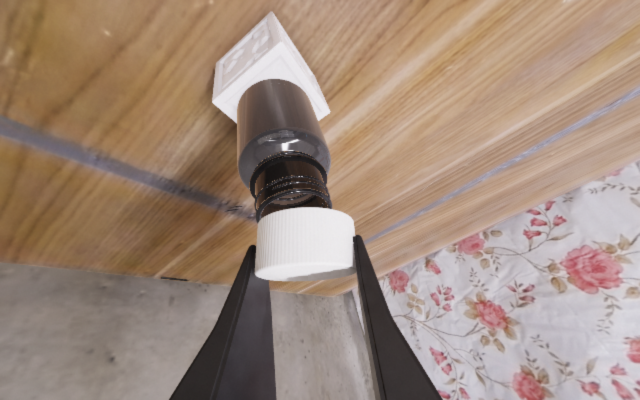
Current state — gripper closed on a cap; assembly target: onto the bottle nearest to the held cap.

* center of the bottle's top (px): [295, 216]
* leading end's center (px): [306, 226]
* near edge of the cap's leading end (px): [301, 207]
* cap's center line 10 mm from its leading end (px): [306, 251]
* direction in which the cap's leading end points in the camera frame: [-0.05, -0.90, 0.44]
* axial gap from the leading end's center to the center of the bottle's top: 8.5 mm
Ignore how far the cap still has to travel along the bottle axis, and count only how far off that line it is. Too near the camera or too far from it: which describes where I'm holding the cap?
Too near the camera.
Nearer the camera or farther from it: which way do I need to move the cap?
Farther from it.
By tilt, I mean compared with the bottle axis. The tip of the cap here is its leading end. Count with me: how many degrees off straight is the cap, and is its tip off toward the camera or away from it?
11 degrees, toward the camera.
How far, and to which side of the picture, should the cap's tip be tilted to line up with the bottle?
10° to the left
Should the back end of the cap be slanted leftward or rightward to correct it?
It should be slanted rightward.
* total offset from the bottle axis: 5.4 mm
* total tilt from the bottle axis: 15 degrees
